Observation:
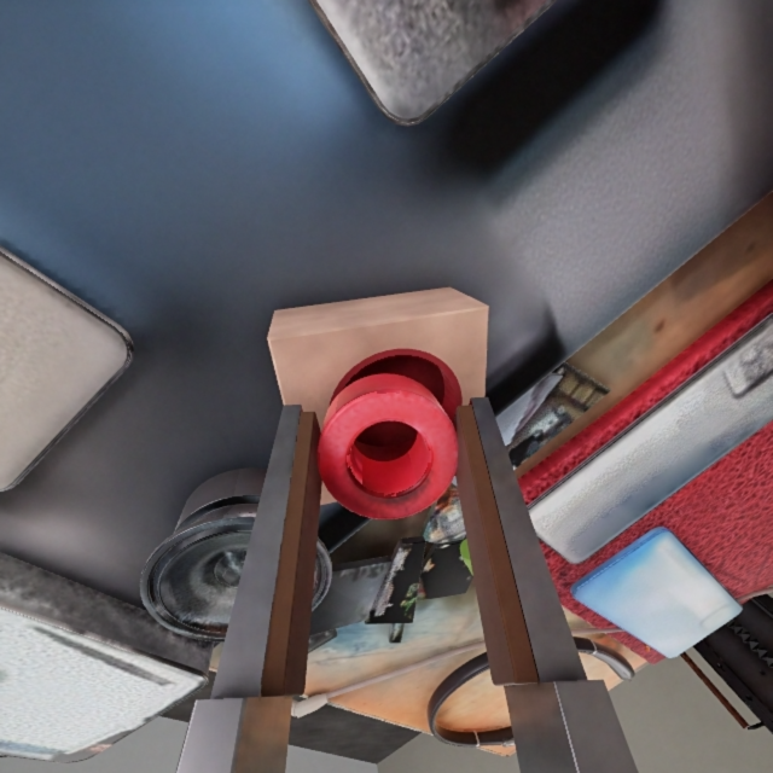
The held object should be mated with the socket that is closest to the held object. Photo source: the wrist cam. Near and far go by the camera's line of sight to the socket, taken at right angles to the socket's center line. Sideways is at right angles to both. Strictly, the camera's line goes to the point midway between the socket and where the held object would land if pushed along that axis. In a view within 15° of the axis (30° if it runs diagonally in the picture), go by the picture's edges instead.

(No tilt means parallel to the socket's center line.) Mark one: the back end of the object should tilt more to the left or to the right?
right
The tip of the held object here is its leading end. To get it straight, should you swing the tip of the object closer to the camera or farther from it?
closer
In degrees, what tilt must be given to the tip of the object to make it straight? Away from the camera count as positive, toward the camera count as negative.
-12°
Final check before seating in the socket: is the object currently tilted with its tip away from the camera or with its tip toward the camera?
It is tilted with its tip 12° away from the camera.
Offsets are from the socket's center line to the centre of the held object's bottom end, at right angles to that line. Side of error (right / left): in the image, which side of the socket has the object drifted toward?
Left
